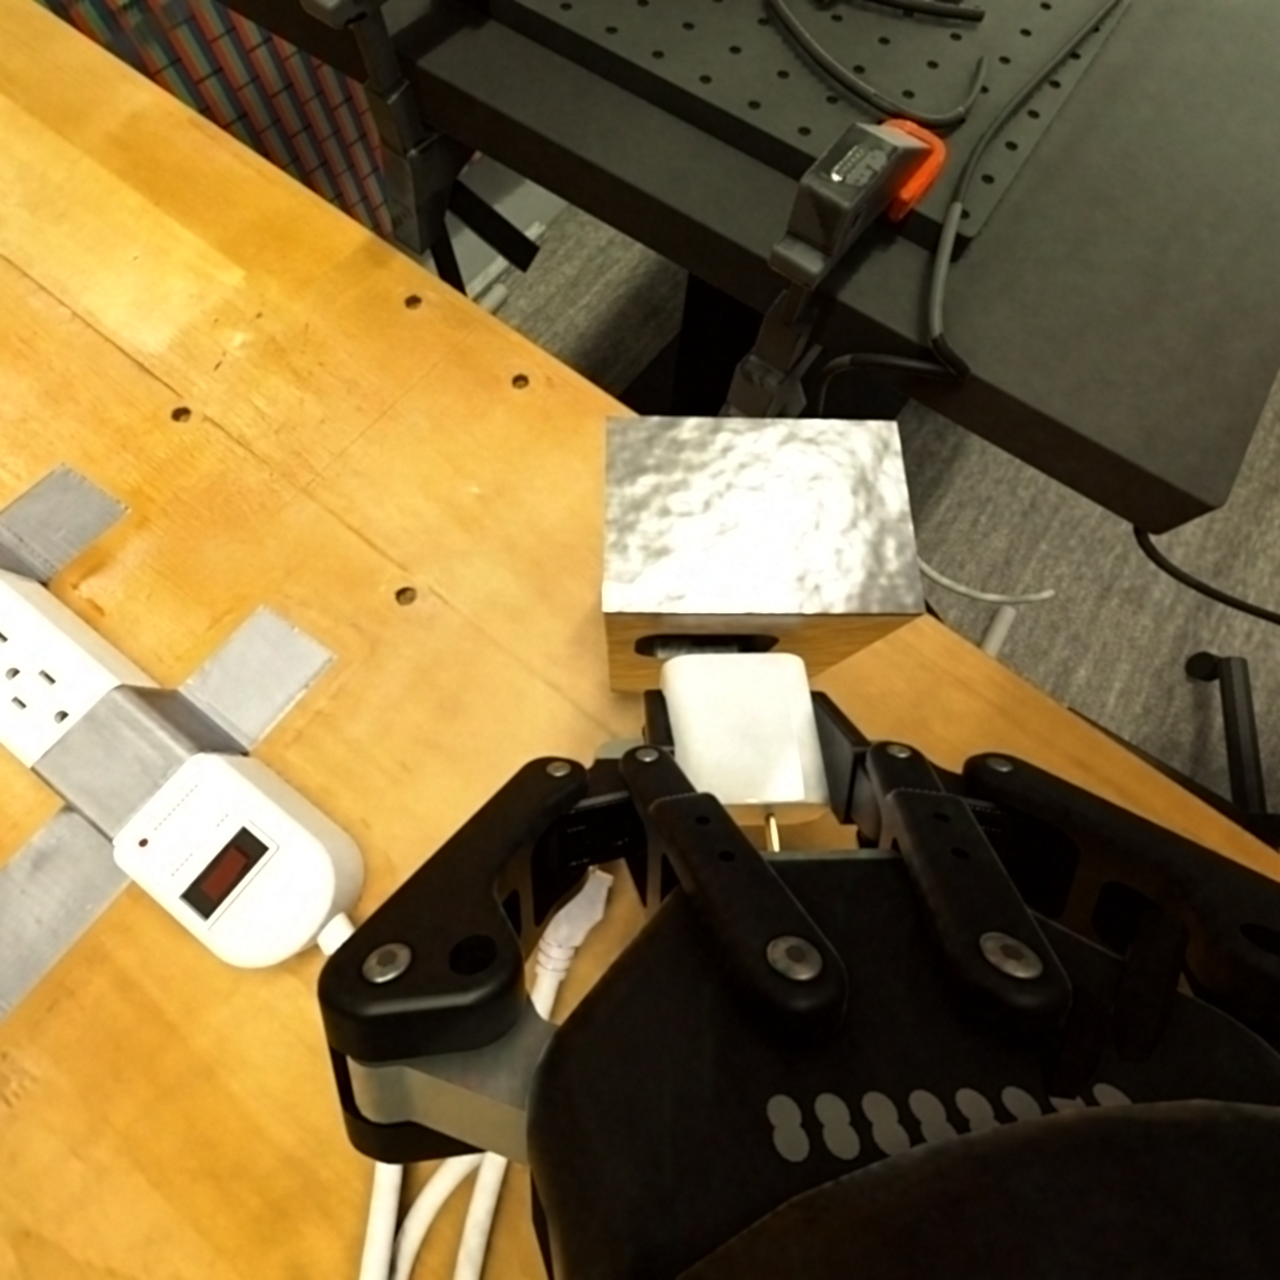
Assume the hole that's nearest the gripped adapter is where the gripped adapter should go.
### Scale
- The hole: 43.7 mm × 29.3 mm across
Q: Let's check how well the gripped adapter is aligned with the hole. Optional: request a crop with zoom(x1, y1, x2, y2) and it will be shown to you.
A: zoom(640, 570, 970, 900)
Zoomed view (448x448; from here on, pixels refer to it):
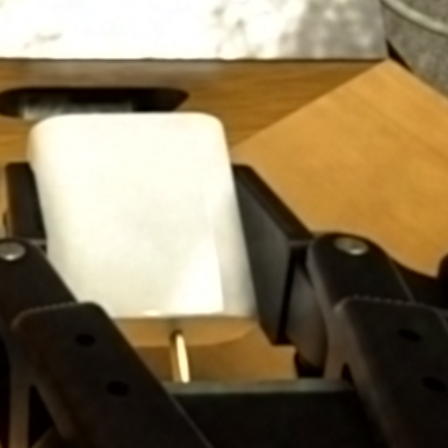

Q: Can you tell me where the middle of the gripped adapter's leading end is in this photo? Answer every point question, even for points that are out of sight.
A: (121, 141)

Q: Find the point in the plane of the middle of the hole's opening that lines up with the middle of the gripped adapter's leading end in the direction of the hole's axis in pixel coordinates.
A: (119, 102)

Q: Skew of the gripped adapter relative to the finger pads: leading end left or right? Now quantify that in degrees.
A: 0°

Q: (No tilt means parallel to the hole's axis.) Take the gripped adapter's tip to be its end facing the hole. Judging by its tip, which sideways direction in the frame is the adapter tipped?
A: Left

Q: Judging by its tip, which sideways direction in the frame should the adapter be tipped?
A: Right

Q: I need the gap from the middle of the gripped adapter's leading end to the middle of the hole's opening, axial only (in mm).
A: 9.1 mm

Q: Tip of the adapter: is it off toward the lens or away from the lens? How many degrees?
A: Away from the lens, 14°

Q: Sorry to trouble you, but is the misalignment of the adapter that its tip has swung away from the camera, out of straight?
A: Yes

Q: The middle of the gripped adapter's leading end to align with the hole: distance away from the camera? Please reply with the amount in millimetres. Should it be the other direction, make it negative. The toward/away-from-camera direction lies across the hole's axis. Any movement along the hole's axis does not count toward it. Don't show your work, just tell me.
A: 0.2

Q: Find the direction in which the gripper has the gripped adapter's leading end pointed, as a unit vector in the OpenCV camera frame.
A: [-0.02, -0.87, 0.49]

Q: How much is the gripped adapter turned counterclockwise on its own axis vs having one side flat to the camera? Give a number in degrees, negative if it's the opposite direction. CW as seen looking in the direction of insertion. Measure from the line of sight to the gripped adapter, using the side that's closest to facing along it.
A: -11

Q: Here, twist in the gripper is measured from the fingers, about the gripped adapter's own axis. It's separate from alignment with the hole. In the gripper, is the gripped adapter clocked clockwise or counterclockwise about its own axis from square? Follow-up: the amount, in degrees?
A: Counterclockwise, 1°

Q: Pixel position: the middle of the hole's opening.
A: (87, 104)

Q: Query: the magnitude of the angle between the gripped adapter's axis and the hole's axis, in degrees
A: 14°
